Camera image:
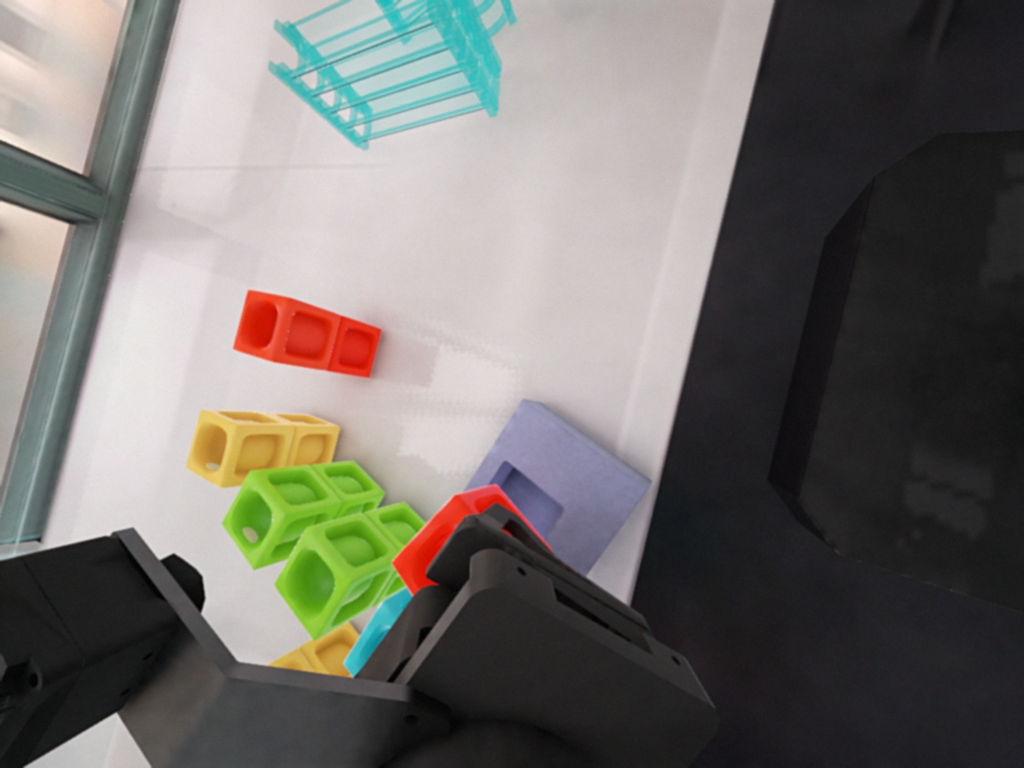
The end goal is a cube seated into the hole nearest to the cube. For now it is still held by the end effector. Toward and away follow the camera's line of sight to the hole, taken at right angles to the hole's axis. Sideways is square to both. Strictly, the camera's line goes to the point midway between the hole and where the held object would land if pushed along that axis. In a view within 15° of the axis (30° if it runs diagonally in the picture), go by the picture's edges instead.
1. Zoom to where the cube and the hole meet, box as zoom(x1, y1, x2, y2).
zoom(440, 450, 680, 690)
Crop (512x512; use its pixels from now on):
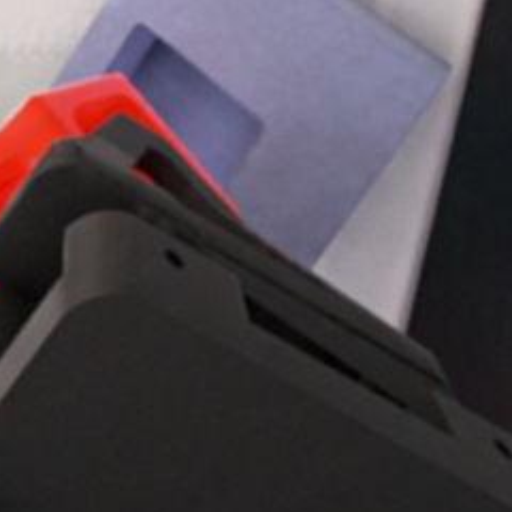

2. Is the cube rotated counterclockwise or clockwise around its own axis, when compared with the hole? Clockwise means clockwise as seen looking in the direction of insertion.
clockwise

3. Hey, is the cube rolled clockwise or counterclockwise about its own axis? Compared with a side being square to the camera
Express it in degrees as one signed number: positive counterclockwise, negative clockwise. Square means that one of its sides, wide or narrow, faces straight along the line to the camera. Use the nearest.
11

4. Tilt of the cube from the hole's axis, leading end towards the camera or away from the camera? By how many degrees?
away, 3 degrees

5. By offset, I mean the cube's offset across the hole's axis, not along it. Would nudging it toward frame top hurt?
No

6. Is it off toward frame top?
No
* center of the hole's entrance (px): (156, 135)
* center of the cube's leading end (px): (118, 202)
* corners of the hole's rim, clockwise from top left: (138, 19), (267, 124), (174, 258), (55, 146)
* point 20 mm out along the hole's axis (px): (126, 151)
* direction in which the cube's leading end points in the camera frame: [0.35, 0.13, 0.93]
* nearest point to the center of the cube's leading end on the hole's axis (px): (100, 164)
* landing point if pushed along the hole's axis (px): (171, 168)
